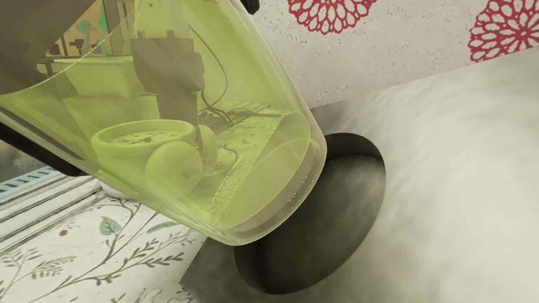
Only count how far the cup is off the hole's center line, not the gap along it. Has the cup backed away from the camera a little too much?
Yes
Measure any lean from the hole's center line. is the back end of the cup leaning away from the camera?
yes
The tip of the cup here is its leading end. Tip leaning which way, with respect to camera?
Toward the camera.
